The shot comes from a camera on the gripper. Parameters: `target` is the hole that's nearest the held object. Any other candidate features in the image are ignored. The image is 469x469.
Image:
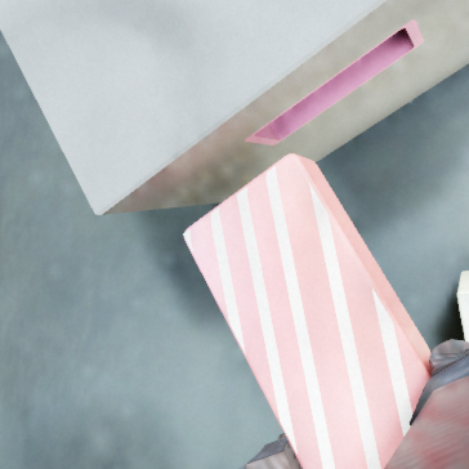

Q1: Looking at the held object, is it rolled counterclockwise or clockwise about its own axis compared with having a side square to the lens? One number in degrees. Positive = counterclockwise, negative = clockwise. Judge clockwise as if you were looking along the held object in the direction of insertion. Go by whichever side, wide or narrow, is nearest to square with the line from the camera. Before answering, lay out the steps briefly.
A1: Across its leading end, its midline runs from (193, 232) to (303, 152)
Square to the camera, that would run from (183, 230) to (308, 159)
So it's rolled about 21° counterclockwise
Answer: 21
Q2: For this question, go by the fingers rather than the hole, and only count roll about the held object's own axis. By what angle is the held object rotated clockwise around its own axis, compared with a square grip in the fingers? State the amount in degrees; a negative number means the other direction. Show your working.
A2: Across its leading end, its midline runs from (193, 232) to (303, 152)
Square in the fingers, that would run from (194, 232) to (302, 152)
So it's rolled about 1° clockwise
Answer: 1
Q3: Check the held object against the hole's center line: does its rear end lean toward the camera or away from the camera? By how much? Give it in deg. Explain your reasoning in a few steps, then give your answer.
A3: If it were straight, the held object would be seen about 79° from end-on
It's seen about 73° from end-on
Its rear end leans 79 - 73 = 6° toward the camera, so its leading end points away from the camera
Answer: Toward, 6°
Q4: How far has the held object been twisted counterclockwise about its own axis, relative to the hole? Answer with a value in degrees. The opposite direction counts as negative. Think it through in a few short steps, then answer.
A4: Across its leading end, its midline runs from (193, 232) to (303, 152)
Matched to the hole, that would run from (194, 232) to (302, 152)
So it's rolled about 1° clockwise
Answer: -1
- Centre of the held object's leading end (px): (245, 195)
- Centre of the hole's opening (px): (333, 91)
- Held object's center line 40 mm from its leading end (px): (366, 410)
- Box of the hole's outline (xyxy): [252, 26, 414, 140]
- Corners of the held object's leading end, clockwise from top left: (179, 232), (292, 148), (312, 156), (206, 232)
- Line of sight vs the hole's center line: 75°
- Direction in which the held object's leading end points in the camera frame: [-0.47, -0.85, 0.23]
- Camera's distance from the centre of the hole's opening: 9.4 cm
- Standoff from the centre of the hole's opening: 8.4 mm
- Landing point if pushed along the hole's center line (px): (222, 153)
